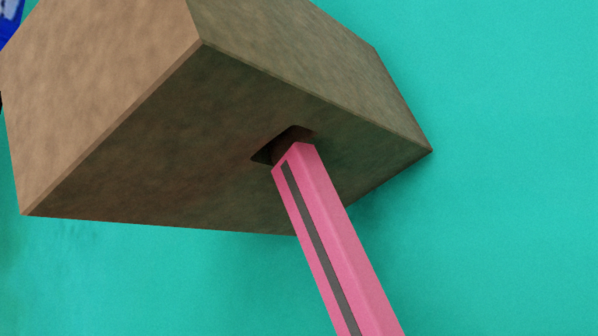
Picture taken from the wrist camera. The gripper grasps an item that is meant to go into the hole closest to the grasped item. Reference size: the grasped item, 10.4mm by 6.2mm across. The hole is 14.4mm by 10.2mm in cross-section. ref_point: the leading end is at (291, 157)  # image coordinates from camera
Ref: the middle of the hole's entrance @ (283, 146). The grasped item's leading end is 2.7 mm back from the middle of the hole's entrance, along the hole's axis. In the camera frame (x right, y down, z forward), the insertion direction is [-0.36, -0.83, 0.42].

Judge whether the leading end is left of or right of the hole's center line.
right
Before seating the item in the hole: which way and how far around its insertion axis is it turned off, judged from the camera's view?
counterclockwise 13.5°
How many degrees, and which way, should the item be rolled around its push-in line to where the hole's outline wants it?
13.5° clockwise.
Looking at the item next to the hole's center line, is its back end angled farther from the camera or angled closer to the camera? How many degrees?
7.7° closer
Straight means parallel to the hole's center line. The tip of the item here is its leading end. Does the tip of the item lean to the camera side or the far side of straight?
It leans to the far side, by 7.7°.
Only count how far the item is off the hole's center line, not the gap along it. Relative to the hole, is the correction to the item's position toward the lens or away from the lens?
Toward the lens
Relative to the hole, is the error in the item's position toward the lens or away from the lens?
Away from the lens
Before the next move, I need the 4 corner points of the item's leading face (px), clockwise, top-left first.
(293, 141), (313, 144), (289, 173), (268, 170)
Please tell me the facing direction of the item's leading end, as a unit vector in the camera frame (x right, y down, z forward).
[-0.34, -0.77, 0.54]
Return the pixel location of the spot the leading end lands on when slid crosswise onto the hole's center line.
(287, 156)
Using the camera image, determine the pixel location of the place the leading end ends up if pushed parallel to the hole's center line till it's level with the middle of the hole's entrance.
(286, 148)
